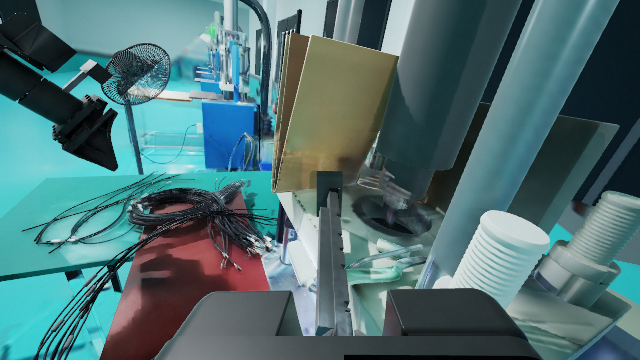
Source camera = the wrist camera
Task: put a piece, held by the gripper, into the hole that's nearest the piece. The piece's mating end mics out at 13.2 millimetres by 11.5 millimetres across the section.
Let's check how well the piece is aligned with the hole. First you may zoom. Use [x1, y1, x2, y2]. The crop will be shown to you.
[270, 140, 370, 240]
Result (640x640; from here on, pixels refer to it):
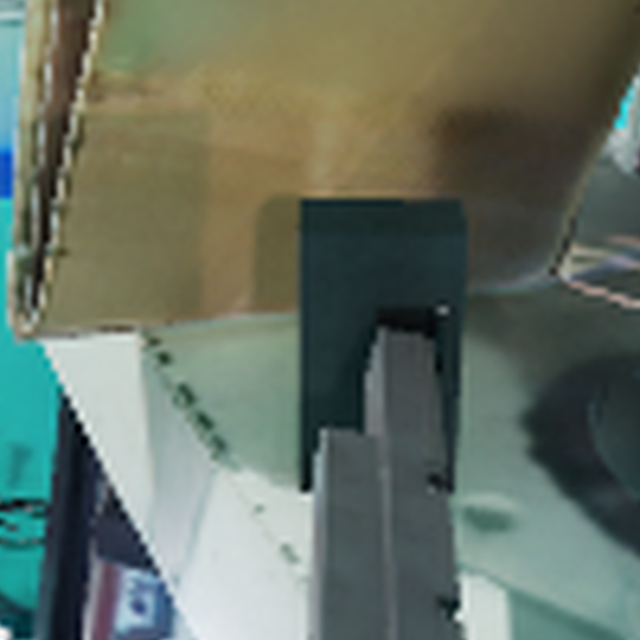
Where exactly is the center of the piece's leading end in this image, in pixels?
(398, 359)
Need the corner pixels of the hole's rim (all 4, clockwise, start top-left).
(376, 308), (444, 308), (441, 375), (375, 374)
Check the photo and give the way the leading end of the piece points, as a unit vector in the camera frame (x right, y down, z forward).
[0.01, -0.42, 0.91]
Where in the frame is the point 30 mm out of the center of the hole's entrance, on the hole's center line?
(417, 412)
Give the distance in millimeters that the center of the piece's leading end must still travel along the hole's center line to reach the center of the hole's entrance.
Unclear from this far: probably 0 to 23 mm. A closer look would help.
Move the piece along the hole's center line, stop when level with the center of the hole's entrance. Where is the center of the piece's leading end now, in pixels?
(396, 331)
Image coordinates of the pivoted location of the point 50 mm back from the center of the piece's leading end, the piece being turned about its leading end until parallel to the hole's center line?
(411, 492)
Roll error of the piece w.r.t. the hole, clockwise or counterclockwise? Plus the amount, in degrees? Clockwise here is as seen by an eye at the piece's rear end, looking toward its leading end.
Unclear from this view: probably between 17° clockwise and 11° counterclockwise. A closer look or another angle would help.
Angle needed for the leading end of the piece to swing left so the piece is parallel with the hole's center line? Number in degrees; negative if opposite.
1
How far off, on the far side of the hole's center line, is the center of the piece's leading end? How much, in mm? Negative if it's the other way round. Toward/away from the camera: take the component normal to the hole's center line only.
-2.8
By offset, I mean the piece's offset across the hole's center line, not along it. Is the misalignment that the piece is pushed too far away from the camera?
No
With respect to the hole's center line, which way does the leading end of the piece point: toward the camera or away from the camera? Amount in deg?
Toward, 1°
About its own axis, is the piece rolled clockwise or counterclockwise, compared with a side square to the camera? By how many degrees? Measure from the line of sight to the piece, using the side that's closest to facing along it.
Hard to tell from this view: probably between 29° clockwise and 1° clockwise. A closer look or another angle would help.
